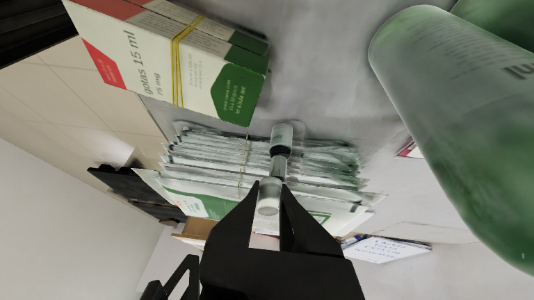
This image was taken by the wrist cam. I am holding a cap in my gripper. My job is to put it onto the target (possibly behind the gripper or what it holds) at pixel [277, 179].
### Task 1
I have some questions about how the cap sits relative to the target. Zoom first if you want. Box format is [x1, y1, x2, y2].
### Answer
[220, 150, 320, 250]
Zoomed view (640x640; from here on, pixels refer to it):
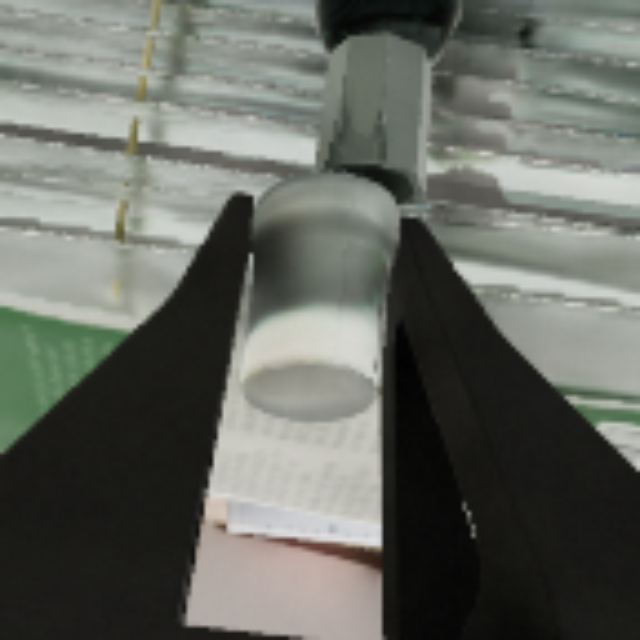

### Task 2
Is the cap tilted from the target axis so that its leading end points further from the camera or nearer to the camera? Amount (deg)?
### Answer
10° further
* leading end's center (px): (326, 211)
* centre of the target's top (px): (368, 186)
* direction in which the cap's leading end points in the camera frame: [0.09, -0.66, 0.74]
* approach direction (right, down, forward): [0.11, -0.79, 0.61]
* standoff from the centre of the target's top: 4.8 mm
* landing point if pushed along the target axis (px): (329, 182)
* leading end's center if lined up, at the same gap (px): (366, 215)
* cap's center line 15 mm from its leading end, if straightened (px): (315, 306)
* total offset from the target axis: 6.1 mm
